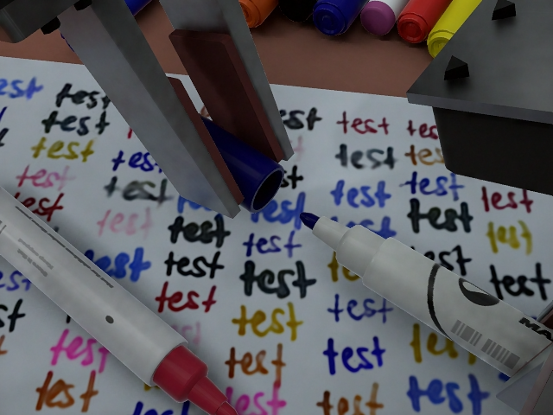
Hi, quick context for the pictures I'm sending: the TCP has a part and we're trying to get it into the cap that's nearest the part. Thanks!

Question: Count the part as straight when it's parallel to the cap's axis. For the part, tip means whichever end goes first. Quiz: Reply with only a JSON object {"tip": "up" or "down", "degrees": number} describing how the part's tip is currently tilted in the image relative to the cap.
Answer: {"tip": "down", "degrees": 3}
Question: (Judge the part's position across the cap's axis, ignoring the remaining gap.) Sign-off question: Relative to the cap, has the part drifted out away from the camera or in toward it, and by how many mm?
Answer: Out away from the camera, 9 mm
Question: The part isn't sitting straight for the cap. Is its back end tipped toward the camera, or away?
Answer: Toward
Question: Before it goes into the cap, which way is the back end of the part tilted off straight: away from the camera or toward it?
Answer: The back end is tilted 2° toward the camera.
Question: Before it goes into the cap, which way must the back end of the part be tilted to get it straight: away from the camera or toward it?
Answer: The back end must be tilted 2° away from the camera.
